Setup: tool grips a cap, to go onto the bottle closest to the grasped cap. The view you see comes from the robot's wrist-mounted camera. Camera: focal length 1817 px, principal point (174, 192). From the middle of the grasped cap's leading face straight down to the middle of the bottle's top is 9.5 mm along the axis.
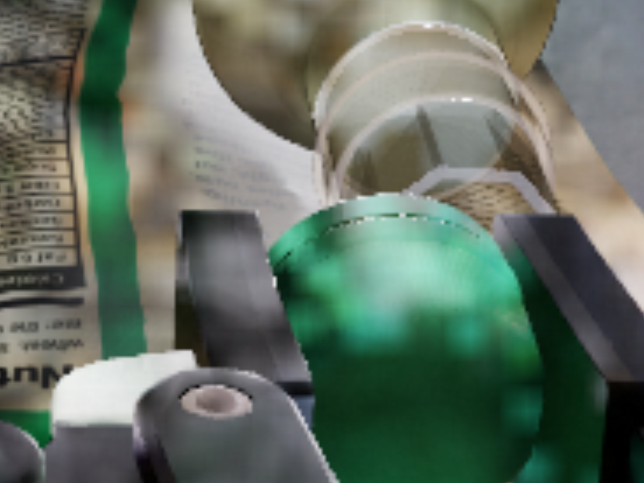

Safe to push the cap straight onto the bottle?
Not yet. Tilt the cap's rear end 4.9° closer to the camera, pivoting on its leading end. Shift the cap 9.2 mm right and 3.6 mm farther from the camera. Then slide it straight on.
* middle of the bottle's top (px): (463, 254)
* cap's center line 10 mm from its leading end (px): (394, 371)
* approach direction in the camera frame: [-0.03, -0.49, 0.87]
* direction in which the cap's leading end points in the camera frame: [-0.06, -0.56, 0.83]
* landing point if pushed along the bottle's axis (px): (364, 250)
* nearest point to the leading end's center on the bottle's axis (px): (480, 307)
